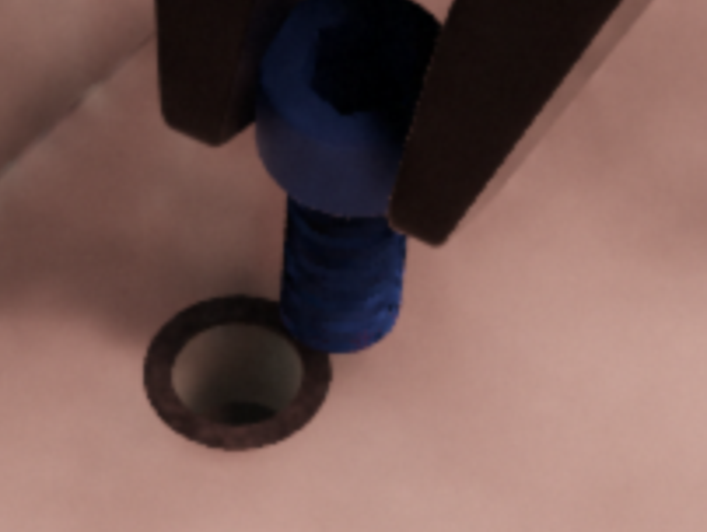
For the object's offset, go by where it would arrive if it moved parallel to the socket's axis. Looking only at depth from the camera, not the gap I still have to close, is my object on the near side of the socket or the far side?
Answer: It's on the far side.

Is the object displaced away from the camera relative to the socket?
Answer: Yes

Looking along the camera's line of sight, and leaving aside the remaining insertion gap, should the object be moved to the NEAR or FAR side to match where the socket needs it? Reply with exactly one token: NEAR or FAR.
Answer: NEAR

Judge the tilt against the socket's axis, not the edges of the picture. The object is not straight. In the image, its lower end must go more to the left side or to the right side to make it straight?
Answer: right

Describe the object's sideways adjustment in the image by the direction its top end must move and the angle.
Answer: Left, 3°

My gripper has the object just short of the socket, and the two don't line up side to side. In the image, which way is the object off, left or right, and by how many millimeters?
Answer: Right, 7 mm

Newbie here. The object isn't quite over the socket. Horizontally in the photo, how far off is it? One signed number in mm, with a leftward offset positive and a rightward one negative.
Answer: -7 mm

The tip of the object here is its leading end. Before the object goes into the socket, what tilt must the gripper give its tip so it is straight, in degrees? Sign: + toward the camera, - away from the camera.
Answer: +3°
